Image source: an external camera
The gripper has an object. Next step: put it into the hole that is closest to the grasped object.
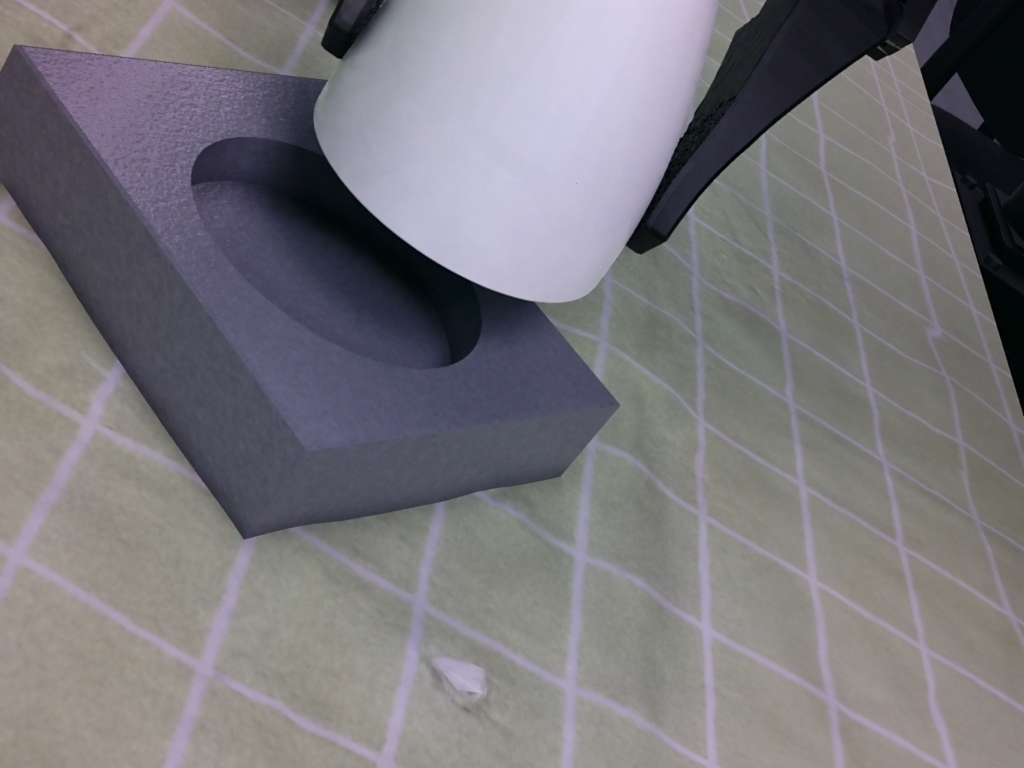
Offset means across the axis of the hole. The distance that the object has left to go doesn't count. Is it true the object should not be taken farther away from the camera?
Yes

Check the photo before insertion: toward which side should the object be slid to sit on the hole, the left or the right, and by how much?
The left, 15 mm

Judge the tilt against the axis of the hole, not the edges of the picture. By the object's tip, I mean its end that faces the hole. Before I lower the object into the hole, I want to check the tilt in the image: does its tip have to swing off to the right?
No

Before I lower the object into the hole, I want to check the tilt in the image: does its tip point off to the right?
Yes
